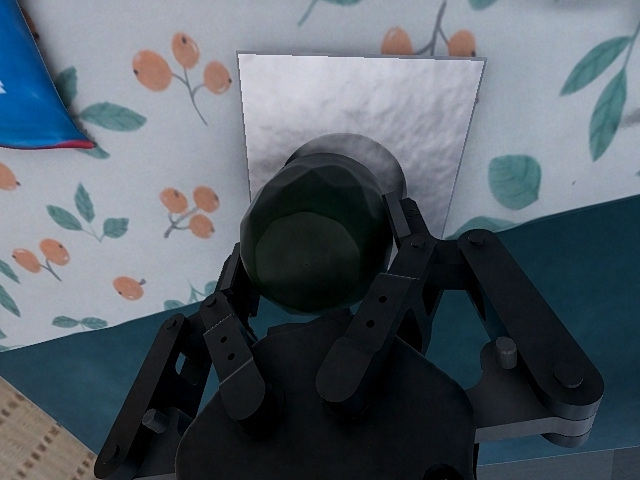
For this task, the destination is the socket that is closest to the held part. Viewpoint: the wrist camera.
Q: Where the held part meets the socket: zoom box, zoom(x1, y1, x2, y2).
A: zoom(180, 30, 450, 300)
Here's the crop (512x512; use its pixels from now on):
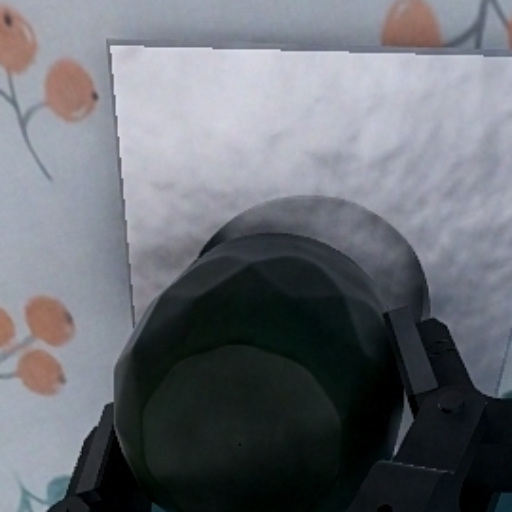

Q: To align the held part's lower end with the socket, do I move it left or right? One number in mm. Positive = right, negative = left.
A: 9.9

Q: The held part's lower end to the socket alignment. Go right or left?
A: right

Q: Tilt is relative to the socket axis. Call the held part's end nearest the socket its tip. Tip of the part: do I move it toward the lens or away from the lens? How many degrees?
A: Toward the lens, 10°

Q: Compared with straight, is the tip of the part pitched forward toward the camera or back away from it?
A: The tip is pitched back away from the camera.

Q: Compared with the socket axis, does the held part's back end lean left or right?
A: left

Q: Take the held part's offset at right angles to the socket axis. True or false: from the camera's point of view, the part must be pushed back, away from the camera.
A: False

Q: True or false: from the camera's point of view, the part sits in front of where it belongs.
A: False

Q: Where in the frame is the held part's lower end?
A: [273, 357]

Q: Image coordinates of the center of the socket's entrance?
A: [305, 321]

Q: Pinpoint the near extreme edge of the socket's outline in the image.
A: [310, 194]

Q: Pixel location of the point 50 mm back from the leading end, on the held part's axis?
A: [252, 413]

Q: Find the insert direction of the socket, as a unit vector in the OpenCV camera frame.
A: [0.05, -0.49, 0.87]

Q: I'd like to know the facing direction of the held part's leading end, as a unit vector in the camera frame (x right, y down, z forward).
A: [0.12, -0.34, 0.93]

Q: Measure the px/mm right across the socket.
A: 3.0

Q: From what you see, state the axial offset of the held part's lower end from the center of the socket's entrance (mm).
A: 9.5 mm

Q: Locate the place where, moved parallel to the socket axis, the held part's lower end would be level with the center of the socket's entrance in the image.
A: [274, 345]

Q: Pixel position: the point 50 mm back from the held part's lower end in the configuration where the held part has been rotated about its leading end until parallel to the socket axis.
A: [267, 444]

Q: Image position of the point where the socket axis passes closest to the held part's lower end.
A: [305, 333]
